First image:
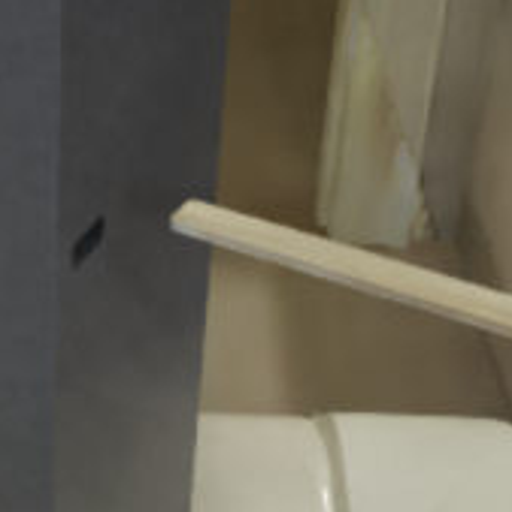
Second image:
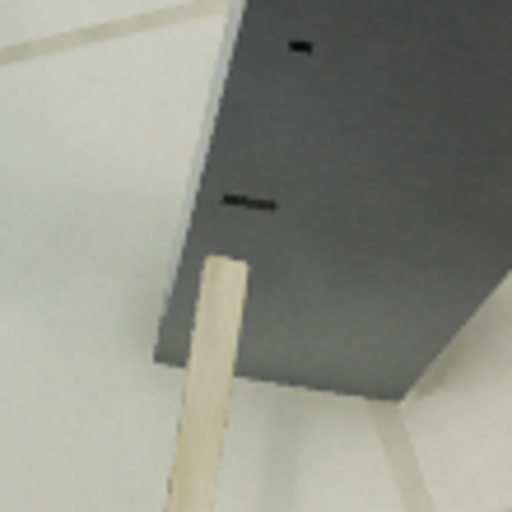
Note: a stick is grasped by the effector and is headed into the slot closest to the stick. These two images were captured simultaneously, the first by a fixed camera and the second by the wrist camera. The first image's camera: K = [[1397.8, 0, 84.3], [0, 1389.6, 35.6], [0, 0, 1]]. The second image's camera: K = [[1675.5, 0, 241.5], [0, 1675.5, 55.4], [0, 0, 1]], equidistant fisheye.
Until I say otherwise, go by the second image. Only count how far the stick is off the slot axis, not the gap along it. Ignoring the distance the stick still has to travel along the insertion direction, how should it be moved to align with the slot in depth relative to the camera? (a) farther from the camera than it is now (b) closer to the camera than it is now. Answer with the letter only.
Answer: a
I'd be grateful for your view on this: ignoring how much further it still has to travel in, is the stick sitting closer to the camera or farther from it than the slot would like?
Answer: closer
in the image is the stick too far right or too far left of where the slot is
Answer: too far left
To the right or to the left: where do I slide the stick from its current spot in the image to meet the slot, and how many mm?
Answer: To the right, 1.6 mm
